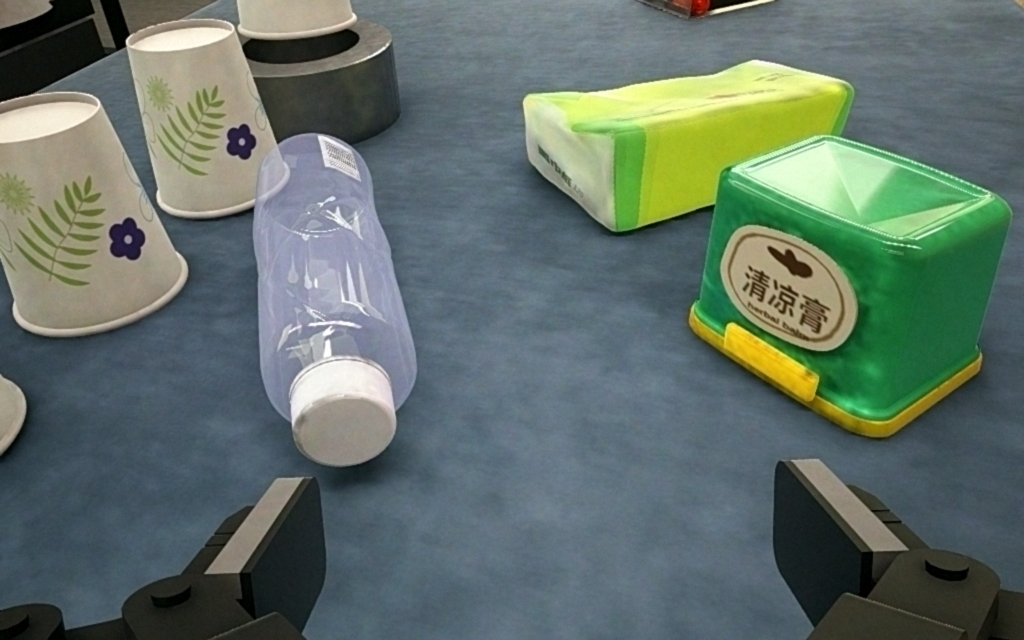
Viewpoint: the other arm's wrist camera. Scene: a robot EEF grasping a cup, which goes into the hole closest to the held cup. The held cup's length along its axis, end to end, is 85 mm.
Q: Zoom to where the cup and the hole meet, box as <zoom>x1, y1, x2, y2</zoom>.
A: <zoom>210, 0, 420, 210</zoom>
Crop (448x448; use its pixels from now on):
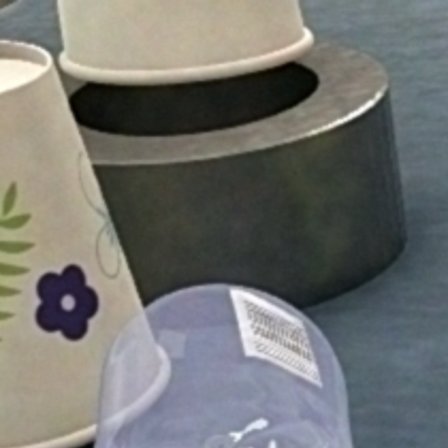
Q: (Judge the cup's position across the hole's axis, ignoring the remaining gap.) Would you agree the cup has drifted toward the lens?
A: No
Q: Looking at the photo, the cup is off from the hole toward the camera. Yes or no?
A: No
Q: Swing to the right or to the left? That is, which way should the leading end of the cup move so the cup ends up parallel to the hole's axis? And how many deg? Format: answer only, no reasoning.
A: 1 degree right
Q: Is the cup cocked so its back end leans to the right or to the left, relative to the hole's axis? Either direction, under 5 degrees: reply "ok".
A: ok
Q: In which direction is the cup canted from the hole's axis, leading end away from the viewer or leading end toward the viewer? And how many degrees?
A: 4 degrees toward
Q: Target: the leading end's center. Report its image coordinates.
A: (184, 57)
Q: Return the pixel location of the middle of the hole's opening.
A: (189, 93)
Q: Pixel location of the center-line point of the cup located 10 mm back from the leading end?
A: (178, 21)
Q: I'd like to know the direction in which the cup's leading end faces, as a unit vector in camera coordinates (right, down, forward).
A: [0.05, 0.84, 0.54]
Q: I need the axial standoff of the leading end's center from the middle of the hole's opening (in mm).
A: 9
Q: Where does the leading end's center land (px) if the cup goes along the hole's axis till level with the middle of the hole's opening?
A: (191, 89)
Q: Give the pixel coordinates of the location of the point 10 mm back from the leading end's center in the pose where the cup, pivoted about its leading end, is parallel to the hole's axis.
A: (177, 22)
